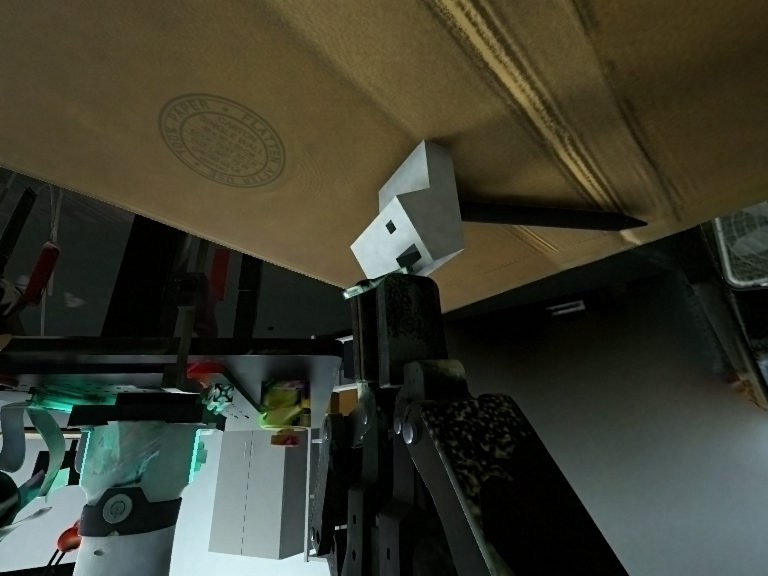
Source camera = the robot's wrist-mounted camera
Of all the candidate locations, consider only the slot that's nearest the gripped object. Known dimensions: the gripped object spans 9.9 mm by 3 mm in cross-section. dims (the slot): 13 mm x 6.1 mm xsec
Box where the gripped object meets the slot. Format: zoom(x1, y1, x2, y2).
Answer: zoom(340, 200, 470, 330)
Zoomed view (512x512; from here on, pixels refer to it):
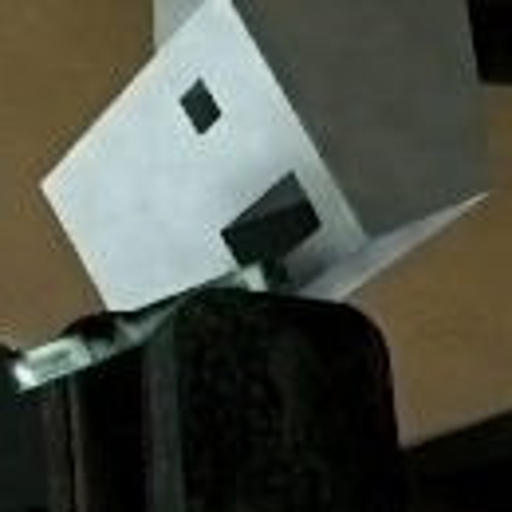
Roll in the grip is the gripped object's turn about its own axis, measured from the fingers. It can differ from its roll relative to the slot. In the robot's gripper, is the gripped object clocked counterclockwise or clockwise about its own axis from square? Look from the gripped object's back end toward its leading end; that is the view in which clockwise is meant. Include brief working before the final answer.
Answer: Across its leading end, its midline runs from (251, 264) to (263, 293)
Square in the fingers, that would run from (249, 265) to (264, 293)
So it's rolled about 11° clockwise
So: clockwise
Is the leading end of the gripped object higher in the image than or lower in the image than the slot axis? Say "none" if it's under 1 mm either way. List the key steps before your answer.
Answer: Leading end at (257, 279), slot at (269, 228)
Gap along the axis ≈ 4.1 mm
Pushed straight in, it lands at (286, 267)
Its miss has a component of 41.9 px down in the image
Scale that way ≈ 10.38 px/mm
Offset = 41.9 / 10.38 = 4.0 mm
So: lower
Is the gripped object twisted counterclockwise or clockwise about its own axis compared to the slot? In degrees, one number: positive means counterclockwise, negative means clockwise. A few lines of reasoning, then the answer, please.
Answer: Across its leading end, its midline runs from (251, 264) to (263, 293)
Matched to the slot, that would run from (249, 265) to (264, 292)
So it's rolled about 11° clockwise
So: -11
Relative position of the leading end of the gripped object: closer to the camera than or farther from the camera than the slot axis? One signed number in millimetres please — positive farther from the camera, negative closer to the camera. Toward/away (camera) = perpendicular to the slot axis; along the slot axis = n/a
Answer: -0.3
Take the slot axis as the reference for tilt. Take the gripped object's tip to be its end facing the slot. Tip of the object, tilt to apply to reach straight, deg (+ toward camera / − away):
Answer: -6°
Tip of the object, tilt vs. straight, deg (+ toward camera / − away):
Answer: 6°
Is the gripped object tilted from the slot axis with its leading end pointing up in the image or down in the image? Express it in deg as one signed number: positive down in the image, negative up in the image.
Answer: 0
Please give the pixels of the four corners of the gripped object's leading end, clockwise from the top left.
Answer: (224, 275), (280, 252), (292, 282), (235, 304)
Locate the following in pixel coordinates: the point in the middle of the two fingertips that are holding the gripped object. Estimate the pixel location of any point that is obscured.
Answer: (213, 310)
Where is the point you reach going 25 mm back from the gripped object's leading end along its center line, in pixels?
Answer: (37, 367)
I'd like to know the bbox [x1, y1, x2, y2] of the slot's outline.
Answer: [219, 169, 324, 284]
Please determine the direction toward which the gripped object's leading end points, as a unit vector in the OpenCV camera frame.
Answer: [0.78, -0.33, 0.53]
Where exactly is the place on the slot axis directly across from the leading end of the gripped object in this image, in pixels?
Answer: (240, 240)
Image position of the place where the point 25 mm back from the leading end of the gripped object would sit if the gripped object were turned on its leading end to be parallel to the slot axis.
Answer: (52, 362)
